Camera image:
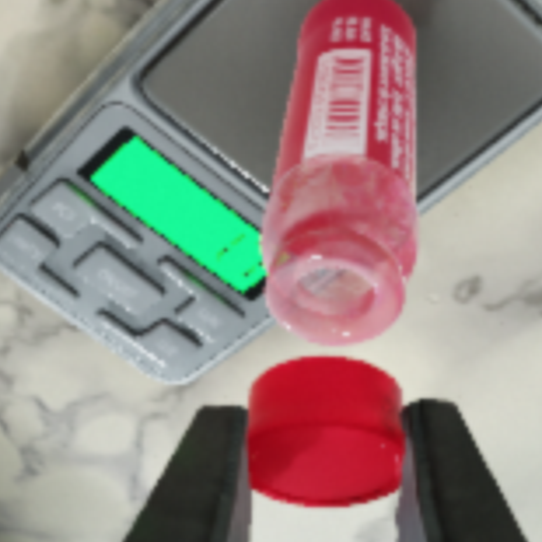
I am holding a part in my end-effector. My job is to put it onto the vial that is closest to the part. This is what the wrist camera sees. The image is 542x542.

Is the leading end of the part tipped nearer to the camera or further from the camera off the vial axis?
Nearer

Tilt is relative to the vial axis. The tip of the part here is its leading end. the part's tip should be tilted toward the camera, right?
no

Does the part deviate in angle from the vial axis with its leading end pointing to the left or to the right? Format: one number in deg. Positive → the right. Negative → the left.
-4

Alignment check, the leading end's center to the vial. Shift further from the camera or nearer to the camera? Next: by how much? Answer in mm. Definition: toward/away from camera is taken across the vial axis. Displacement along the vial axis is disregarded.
Nearer, 3 mm

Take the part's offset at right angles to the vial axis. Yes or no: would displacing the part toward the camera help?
Yes

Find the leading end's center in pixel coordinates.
[325, 396]

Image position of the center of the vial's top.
[334, 301]

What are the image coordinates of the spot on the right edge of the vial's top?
[404, 307]

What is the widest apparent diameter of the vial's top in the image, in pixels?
141 px

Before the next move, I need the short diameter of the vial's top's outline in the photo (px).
100 px

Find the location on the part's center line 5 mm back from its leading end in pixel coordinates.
[325, 437]

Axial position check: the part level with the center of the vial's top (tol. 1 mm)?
No

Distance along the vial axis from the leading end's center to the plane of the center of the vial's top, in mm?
11 mm

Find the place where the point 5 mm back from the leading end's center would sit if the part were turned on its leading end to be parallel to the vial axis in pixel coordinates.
[322, 433]

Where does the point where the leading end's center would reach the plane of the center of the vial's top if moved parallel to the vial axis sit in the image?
[333, 321]

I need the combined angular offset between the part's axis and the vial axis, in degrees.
9 degrees
